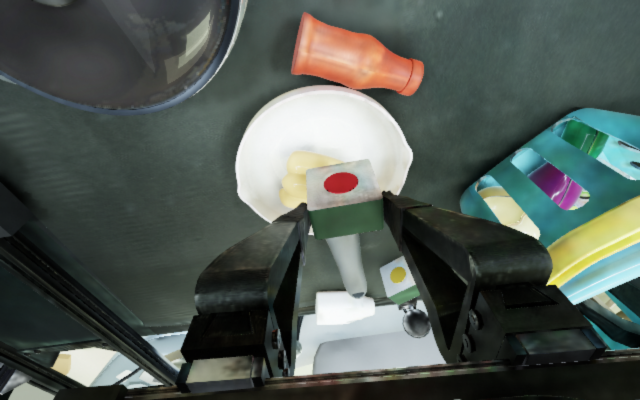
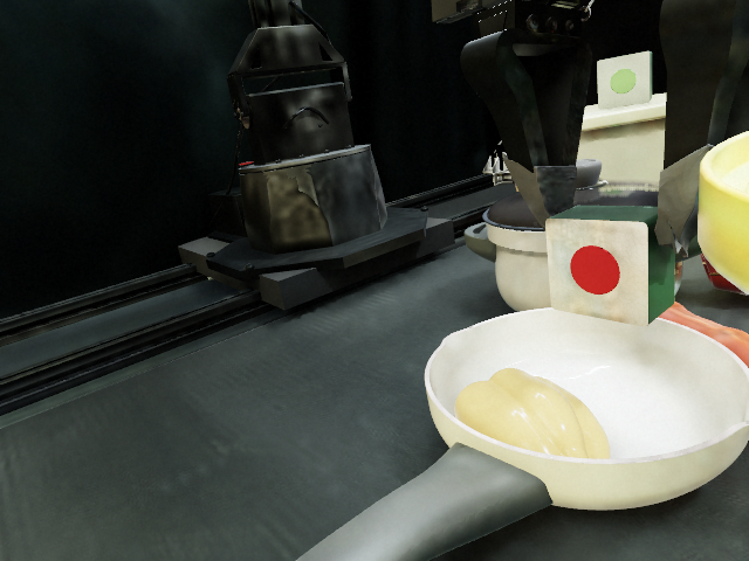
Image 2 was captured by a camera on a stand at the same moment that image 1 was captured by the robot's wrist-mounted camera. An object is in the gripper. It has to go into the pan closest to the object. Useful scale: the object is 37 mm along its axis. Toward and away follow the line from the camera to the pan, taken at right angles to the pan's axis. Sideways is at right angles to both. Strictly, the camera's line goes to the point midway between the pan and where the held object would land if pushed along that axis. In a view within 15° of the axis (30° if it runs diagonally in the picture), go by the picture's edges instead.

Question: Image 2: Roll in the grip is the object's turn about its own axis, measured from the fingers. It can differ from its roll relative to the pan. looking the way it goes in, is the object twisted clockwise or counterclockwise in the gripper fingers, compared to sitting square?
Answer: counterclockwise
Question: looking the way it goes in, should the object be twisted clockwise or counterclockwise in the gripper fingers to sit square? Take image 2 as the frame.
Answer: clockwise
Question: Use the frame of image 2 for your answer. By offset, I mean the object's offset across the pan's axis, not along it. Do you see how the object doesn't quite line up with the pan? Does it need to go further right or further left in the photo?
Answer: It needs to go further left.
